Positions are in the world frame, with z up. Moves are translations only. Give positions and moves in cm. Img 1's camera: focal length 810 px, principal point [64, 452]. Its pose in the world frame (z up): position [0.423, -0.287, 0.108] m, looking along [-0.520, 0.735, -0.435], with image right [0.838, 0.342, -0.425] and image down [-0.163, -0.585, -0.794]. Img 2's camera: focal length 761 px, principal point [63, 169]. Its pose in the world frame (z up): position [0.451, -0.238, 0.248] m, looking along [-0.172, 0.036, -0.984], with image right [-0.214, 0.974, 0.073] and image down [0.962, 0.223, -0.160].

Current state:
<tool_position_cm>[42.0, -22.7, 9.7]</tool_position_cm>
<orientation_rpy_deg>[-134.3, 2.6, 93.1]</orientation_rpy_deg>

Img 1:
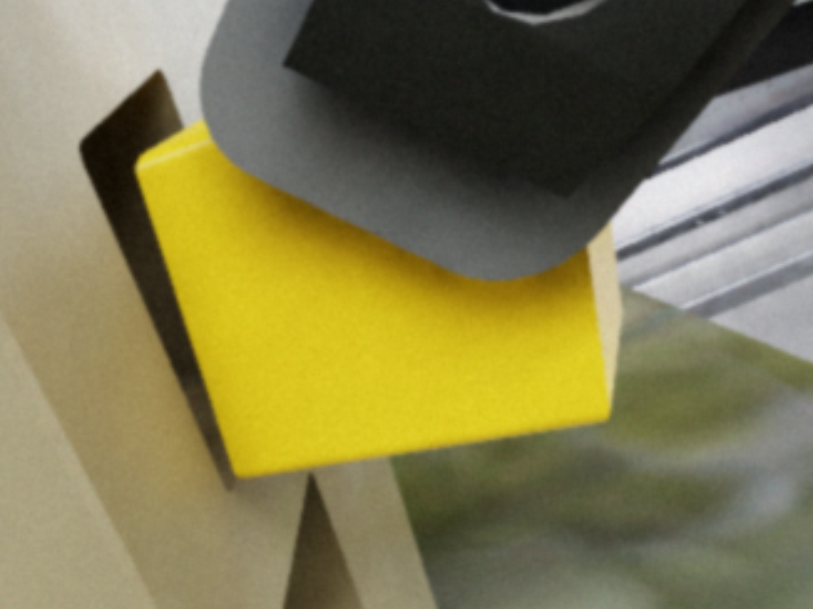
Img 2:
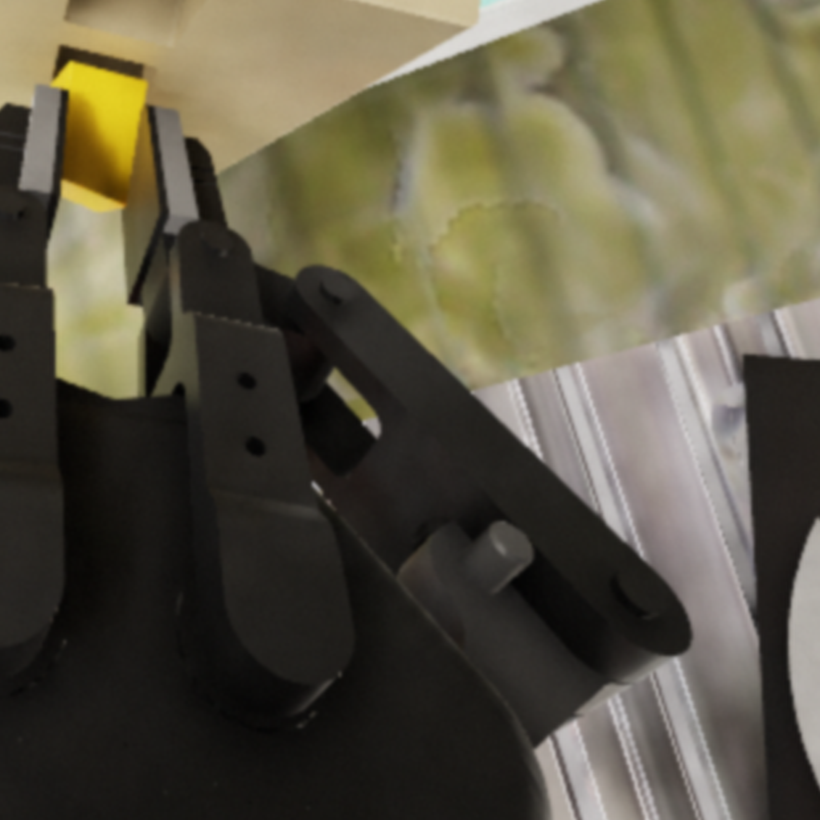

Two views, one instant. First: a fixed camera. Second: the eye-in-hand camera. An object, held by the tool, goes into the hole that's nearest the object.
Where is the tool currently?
[42.0, -22.7, 9.7]
